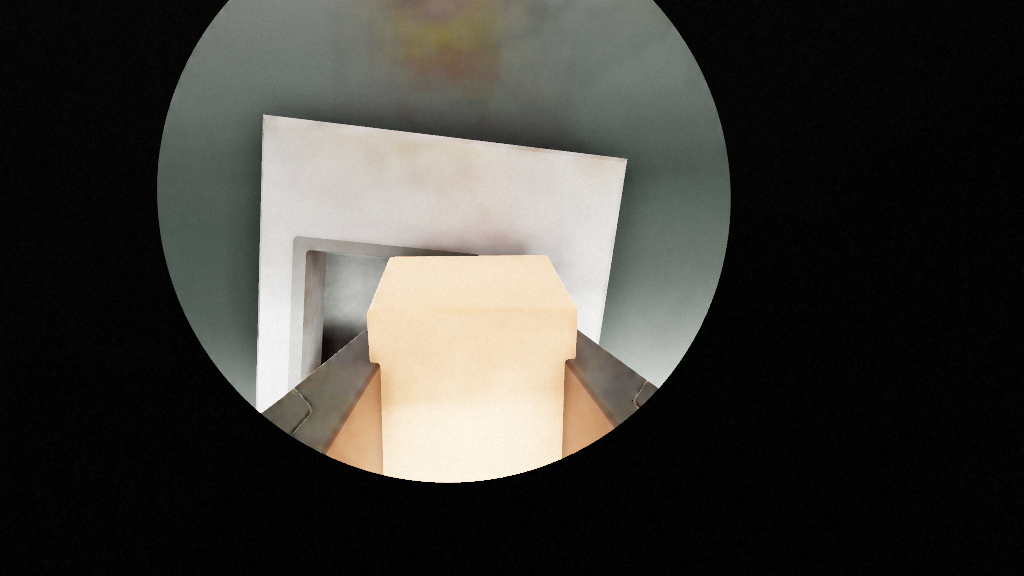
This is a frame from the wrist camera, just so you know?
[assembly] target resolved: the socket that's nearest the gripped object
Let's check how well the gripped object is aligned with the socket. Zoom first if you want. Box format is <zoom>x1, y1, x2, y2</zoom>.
<zoom>200, 76, 700, 576</zoom>
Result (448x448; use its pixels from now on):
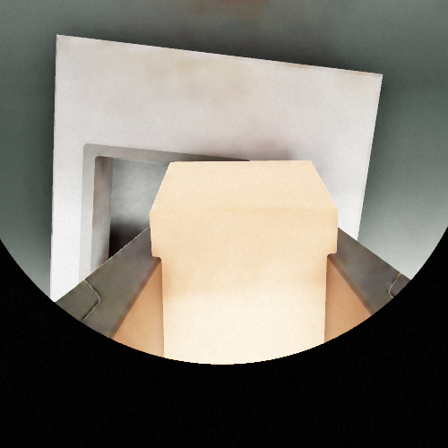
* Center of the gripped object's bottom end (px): x=242, y=225
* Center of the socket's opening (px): x=163, y=230
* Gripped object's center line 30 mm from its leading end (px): x=245, y=281
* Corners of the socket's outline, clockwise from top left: x=95, y=155, x=239, y=169, x=226, y=298, x=89, y=288
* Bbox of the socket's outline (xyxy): [89, 155, 239, 298]
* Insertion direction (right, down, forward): [-0.08, -0.22, 0.97]
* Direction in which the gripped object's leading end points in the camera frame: [-0.09, -0.31, 0.95]
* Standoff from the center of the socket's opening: 2 mm
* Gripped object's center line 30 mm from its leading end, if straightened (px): x=244, y=268
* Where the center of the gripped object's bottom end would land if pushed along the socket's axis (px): x=242, y=223

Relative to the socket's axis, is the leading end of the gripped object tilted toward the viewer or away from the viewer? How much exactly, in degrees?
Toward, 5°

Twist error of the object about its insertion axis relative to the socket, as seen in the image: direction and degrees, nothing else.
counterclockwise 6°

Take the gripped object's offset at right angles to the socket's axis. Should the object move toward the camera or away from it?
away

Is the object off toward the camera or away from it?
toward
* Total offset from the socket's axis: 20 mm
